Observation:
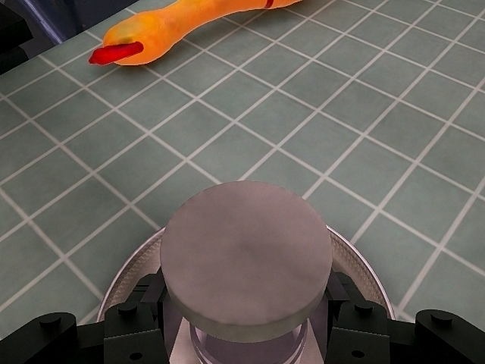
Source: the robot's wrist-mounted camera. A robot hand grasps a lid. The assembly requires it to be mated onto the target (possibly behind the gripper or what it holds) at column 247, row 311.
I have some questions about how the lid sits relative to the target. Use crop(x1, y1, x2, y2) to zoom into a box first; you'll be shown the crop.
crop(70, 64, 370, 364)
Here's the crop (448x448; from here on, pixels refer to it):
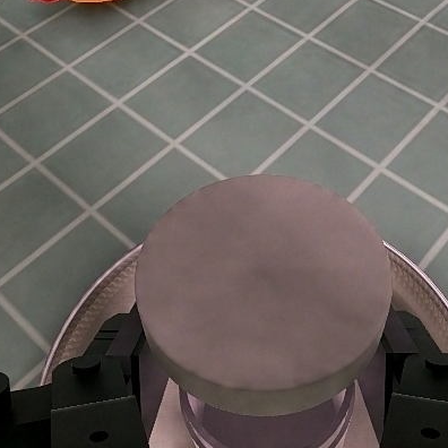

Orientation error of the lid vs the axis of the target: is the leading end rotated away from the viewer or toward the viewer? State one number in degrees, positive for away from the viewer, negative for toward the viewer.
-6

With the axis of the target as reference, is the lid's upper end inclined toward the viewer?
No

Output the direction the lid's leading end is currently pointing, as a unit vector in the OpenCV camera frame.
[0.01, 0.69, 0.73]

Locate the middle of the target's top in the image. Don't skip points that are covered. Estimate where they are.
(265, 369)

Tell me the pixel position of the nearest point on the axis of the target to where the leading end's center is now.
(263, 315)

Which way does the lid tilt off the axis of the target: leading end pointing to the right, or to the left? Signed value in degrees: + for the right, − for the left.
-1

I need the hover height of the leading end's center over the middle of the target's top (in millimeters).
32.7

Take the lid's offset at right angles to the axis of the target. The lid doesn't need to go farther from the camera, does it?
No, it doesn't.

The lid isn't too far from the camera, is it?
Yes, it is.

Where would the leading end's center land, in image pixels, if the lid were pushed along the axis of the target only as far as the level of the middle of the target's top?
(265, 353)

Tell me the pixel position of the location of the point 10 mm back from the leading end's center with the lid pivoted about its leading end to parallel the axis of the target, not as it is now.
(262, 274)

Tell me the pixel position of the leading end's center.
(263, 296)
